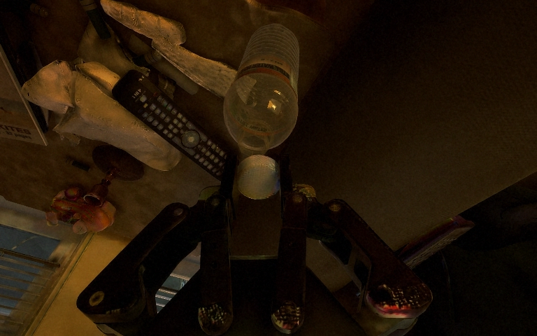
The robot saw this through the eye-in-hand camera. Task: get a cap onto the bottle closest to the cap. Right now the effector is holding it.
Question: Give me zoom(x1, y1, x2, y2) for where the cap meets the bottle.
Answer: zoom(200, 110, 320, 230)
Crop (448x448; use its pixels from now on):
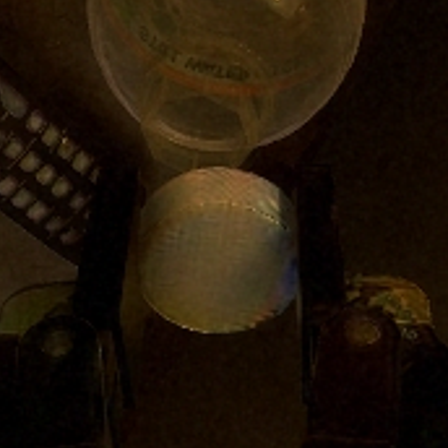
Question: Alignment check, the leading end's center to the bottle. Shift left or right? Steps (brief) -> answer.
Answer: Leading end at (219, 235), bottle at (197, 135)
Gap along the axis ≈ 34.3 mm
Pushed straight on, it lands at (241, 113)
Its miss has a component of 38.3 px right
Scale that way ≈ 4.98 px/mm
Offset = 38.3 / 4.98 = 7.7 mm
=> Left
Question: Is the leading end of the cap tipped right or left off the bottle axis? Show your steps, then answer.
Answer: Leading end at (219, 235)
10 mm back along its center line: (218, 271)
If it were straight, that would be at (212, 278)
The difference has a component of 5.0 px right
At about 5.94 px/mm, that's 5.0 / 5.94 = 0.8 mm
Its rear end leans asin(0.8 / 10) = 5° that way, so its leading end points left
=> Left
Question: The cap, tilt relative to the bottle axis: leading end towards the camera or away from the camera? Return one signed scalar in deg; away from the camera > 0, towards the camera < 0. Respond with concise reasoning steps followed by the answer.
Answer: Leading end at (219, 235)
10 mm back along its center line: (218, 271)
If it were straight, that would be at (212, 278)
The difference has a component of 6.5 px towards the camera
At about 3.96 px/mm, that's 6.5 / 3.96 = 1.6 mm
Its rear end leans asin(1.6 / 10) = 9° that way, so its leading end points away from the camera
=> +9
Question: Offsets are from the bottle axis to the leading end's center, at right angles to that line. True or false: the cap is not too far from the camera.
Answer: True
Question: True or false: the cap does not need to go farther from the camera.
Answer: False
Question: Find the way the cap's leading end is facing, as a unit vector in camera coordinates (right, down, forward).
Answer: [-0.01, -0.59, 0.81]
